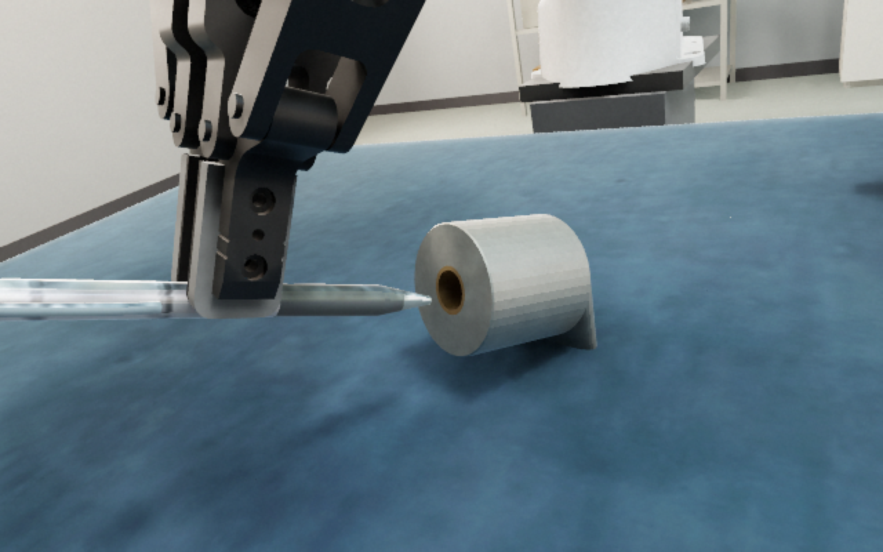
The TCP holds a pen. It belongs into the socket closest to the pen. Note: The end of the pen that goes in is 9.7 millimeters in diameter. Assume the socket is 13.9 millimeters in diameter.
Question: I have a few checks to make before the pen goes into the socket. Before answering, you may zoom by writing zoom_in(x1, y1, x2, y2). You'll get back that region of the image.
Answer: zoom_in(300, 220, 460, 380)
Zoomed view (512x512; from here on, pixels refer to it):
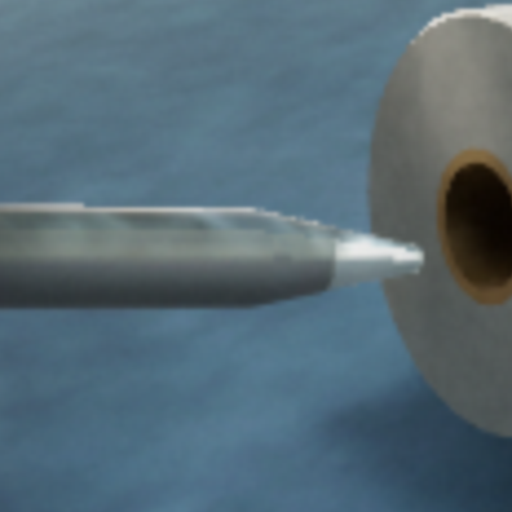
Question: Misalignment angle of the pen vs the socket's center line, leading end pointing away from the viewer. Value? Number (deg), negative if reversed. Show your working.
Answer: If it were straight, the pen would be seen about 58° from end-on
It's seen about 53° from end-on
Its rear end leans 58 - 53 = 5° toward the viewer, so its leading end points away from the viewer
Answer: 5
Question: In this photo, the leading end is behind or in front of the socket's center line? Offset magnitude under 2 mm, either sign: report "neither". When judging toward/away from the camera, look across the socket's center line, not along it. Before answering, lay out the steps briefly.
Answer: Leading end at (414, 258), socket at (481, 227)
Gap along the axis ≈ 8.9 mm
Pushed straight in, it lands at (484, 246)
Its miss has a component of 0.0 px toward the viewer
Scale that way ≈ 5.3 px/mm
Offset = 0.0 / 5.3 = 0.0 mm
Answer: neither
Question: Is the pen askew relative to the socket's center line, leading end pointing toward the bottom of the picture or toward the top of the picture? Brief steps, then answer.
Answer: Leading end at (414, 258)
30 mm back along its center line: (162, 258)
If it were straight, that would be at (153, 303)
The difference has a component of 42.7 px toward the top of the picture
At about 10.52 px/mm, that's 42.7 / 10.52 = 4.1 mm
Its rear end leans asin(4.1 / 30) = 8° that way, so its leading end points toward the bottom of the picture
Answer: down
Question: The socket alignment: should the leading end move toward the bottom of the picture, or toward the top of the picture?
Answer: up
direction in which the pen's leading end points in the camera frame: [0.78, 0.03, 0.62]
